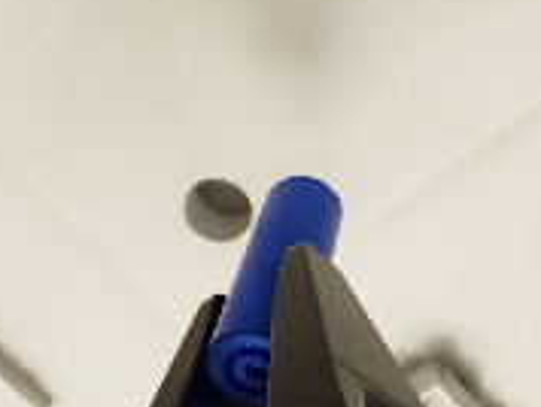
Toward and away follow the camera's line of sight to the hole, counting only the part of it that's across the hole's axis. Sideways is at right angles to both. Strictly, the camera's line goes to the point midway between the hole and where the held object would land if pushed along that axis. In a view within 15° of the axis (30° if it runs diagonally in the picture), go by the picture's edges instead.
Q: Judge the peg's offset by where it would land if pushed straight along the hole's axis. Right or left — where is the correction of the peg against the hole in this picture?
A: Left
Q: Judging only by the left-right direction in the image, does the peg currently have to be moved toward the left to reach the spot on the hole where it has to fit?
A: Yes
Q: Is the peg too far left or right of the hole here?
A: right
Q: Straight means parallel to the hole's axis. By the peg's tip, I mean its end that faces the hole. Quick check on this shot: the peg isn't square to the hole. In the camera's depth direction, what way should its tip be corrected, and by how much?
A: Away from the camera, 6°
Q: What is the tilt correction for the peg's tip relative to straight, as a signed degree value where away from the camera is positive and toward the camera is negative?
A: +6°
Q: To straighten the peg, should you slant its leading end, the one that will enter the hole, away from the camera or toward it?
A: away
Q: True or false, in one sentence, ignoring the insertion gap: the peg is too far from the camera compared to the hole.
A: False, it is not too far from the camera.
